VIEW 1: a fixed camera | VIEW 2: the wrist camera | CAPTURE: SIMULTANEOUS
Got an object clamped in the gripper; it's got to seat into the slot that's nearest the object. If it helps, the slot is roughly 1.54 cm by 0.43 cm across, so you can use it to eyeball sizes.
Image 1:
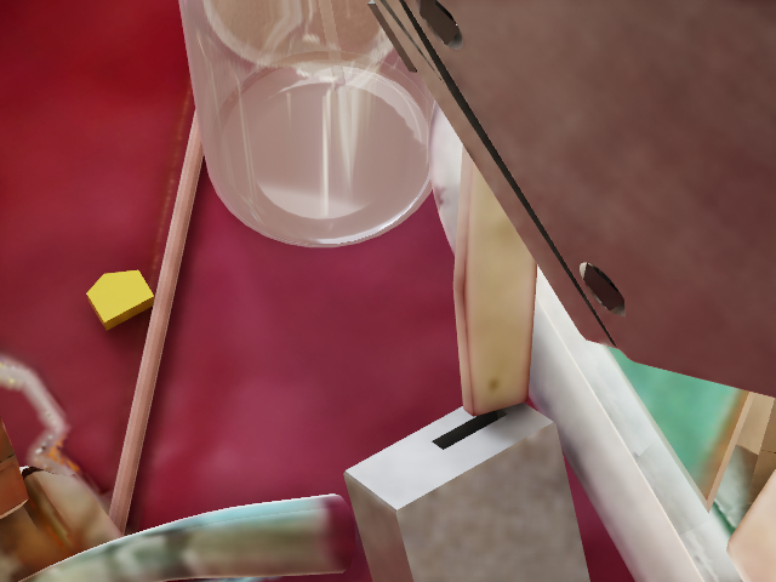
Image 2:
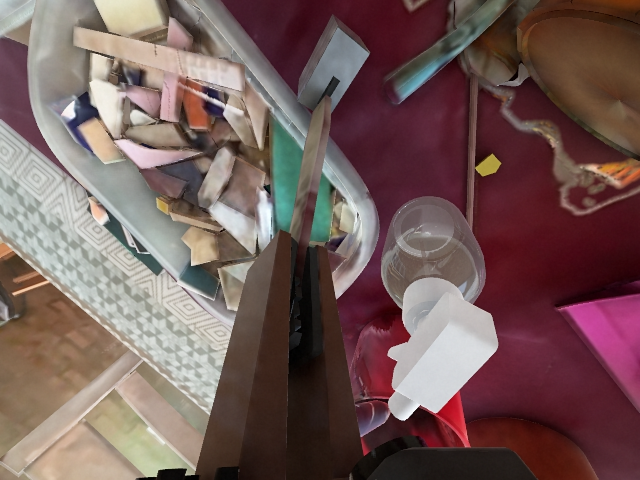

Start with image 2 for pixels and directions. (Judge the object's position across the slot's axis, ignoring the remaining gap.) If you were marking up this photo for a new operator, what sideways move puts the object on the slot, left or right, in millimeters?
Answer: Right, 4.2 mm
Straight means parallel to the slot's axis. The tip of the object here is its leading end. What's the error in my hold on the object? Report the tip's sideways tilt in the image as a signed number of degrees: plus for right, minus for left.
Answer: 9.3°
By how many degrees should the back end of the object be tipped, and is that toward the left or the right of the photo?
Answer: 9.3°, toward the right.
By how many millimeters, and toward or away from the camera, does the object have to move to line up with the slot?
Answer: 5.3 mm toward the camera.
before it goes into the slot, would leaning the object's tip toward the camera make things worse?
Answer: yes
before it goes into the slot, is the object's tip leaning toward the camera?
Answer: yes
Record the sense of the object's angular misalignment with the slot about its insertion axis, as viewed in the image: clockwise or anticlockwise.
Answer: clockwise
